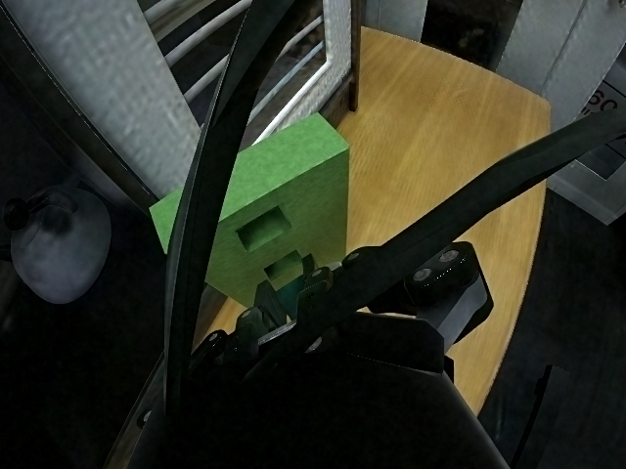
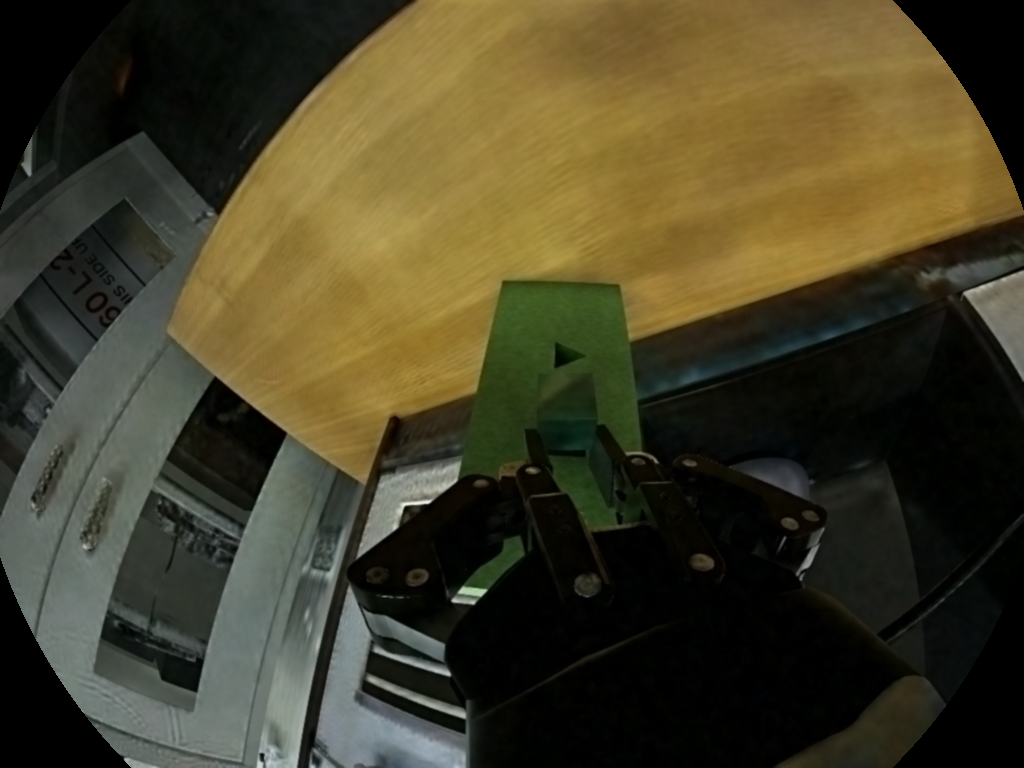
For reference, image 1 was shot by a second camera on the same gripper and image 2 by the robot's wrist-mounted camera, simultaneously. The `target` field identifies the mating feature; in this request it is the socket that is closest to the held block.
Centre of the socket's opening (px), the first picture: (284, 265)
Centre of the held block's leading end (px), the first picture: (296, 285)
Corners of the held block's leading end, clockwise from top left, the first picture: (273, 292), (310, 269), (315, 278), (283, 299)
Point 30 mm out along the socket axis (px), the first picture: (307, 302)
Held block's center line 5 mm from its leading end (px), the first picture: (300, 291)
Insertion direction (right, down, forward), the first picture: [-0.53, -0.76, 0.38]
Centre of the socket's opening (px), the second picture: (562, 433)
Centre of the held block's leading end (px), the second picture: (564, 427)
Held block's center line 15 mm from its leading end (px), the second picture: (565, 409)
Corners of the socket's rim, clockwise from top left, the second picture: (538, 410), (588, 413), (588, 457), (534, 454)
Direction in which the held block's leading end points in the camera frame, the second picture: [0.07, 0.65, 0.76]
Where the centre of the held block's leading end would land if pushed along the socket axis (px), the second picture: (562, 447)
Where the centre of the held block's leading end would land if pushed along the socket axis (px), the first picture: (281, 261)

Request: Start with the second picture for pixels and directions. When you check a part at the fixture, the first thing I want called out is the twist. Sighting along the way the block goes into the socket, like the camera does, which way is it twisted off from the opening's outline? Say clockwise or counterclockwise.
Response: counterclockwise

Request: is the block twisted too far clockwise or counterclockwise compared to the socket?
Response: counterclockwise

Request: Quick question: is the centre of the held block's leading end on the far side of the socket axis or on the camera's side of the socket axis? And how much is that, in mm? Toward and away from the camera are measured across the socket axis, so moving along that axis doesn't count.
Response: 9 mm to the camera's side

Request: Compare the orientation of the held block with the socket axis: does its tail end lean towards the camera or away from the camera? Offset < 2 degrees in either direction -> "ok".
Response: ok

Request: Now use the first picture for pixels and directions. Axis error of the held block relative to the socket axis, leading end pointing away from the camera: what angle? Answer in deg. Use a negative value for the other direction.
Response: -1

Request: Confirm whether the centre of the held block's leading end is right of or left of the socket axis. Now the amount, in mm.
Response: 0 mm
